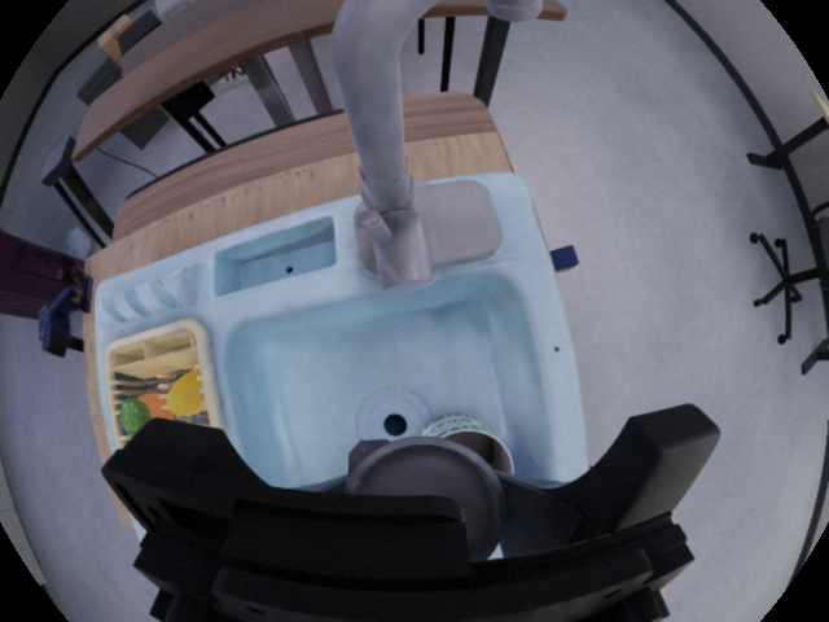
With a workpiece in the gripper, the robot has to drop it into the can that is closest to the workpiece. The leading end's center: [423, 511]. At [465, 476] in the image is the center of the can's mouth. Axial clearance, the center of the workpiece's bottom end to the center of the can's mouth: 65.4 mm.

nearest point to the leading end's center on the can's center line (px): [485, 529]
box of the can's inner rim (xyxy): [417, 431, 511, 516]

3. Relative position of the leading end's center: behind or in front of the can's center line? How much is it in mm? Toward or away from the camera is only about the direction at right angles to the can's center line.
16.2 mm in front

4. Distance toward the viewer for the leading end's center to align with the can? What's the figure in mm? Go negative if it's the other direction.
-16.2
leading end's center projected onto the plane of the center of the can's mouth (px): [421, 461]
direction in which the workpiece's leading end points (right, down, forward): [0.02, 0.35, 0.94]
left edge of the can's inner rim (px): [417, 486]

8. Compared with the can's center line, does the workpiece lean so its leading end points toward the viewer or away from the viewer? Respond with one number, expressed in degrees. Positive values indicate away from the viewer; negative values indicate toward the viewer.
12.9

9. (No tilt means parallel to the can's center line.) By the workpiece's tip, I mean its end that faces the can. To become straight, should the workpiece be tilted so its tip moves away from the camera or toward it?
It should be tilted so its tip moves toward the camera.

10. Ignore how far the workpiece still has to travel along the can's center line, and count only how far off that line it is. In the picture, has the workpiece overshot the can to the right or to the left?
It has overshot to the left.

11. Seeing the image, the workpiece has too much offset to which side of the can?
The left
